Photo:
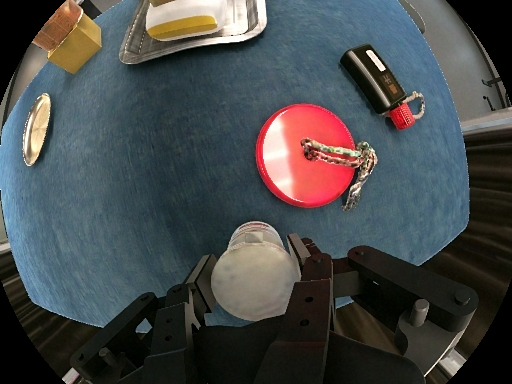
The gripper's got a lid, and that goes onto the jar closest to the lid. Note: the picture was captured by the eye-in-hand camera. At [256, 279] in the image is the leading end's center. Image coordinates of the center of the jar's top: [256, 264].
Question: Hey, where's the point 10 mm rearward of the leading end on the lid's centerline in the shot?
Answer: [255, 287]

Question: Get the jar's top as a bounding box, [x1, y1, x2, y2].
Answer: [223, 233, 288, 291]

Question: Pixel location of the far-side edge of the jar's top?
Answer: [257, 291]

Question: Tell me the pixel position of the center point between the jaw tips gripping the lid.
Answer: [252, 260]

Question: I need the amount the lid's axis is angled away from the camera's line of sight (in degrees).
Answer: 27°

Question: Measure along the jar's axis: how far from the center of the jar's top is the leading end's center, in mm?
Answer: 23.9 mm

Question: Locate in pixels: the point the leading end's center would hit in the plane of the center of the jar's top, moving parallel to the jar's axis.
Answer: [255, 263]

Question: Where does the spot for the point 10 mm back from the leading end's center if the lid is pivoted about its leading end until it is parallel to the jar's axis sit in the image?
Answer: [256, 288]

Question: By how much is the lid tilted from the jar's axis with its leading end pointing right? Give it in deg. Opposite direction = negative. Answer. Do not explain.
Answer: 3

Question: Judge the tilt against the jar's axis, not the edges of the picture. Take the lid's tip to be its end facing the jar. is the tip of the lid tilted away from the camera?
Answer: yes
